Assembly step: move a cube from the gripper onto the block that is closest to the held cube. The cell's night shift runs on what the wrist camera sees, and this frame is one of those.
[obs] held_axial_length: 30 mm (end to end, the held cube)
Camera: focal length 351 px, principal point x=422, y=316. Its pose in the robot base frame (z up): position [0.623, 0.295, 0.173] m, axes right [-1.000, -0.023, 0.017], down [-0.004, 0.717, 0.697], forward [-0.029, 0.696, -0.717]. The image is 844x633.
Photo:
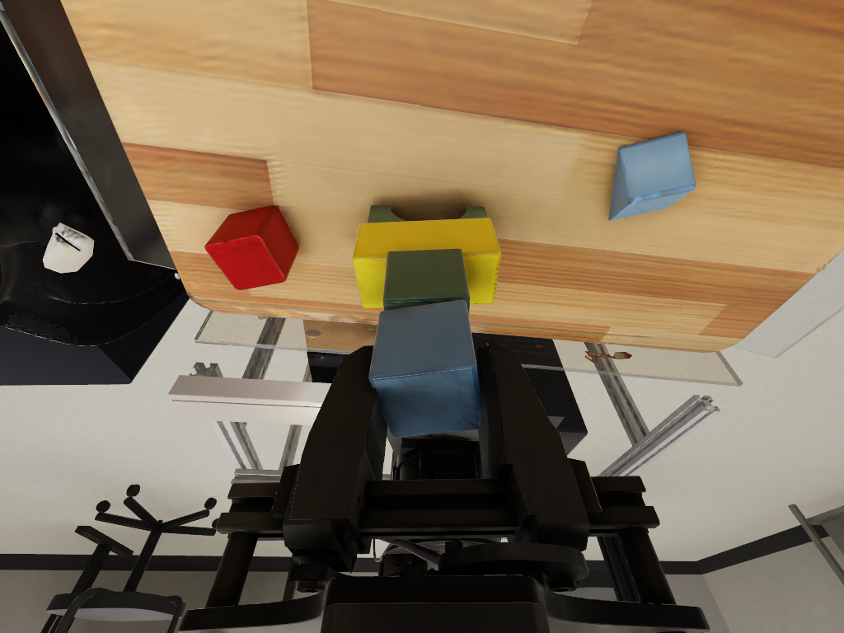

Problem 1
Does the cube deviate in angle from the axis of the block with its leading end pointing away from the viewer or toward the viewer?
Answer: Away
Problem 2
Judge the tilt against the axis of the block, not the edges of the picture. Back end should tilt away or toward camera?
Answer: away
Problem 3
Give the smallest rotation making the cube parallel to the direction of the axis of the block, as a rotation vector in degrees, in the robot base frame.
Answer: [-6, -1, 0]
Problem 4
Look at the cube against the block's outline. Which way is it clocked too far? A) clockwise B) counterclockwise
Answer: B
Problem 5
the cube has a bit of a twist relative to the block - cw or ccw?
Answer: ccw
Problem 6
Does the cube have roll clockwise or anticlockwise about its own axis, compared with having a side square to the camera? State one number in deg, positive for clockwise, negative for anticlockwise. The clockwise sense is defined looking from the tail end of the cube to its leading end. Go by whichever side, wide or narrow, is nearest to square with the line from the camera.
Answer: -9
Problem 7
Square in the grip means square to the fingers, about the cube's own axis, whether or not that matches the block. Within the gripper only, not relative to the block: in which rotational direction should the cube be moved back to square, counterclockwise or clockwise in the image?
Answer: Clockwise
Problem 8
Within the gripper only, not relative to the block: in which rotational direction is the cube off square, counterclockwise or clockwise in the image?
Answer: Counterclockwise
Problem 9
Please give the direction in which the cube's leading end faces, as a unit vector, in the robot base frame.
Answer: [-0.03, 0.10, -0.99]
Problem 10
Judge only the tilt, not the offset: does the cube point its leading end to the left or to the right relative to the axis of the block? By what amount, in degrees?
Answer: Right, 1 deg
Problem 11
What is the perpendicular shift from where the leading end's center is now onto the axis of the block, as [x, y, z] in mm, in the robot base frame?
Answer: [0.3, -0.4, 0.0]
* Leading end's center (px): x=428, y=336
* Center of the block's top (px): x=427, y=330
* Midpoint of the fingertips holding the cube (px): x=430, y=369
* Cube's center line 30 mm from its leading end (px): x=429, y=406
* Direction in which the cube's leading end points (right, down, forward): [0.01, -0.62, 0.78]
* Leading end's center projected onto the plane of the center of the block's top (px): x=428, y=330
